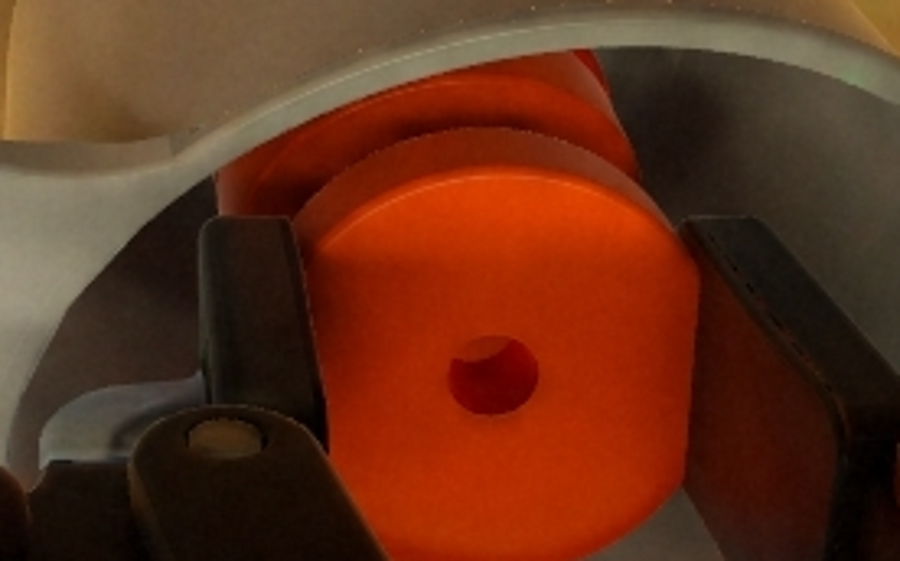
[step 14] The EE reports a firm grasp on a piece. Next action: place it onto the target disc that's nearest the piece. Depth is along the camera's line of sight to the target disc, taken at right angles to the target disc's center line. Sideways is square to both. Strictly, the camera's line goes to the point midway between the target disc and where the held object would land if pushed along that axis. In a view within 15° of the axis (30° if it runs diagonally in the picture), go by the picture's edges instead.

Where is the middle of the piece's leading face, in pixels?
[470, 328]
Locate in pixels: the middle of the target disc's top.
[439, 243]
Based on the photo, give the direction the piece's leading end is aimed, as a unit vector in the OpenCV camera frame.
[0.04, -0.32, 0.95]
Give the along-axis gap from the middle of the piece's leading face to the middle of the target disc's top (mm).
11 mm
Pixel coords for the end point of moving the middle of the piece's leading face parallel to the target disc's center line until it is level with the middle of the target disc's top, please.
[440, 242]
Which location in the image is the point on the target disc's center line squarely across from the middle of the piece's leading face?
[468, 329]
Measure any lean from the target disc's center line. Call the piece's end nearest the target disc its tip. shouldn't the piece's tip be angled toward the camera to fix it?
yes
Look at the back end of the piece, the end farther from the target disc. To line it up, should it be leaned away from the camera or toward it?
Away
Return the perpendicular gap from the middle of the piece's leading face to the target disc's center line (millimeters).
0 mm
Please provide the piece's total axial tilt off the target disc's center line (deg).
20.0°
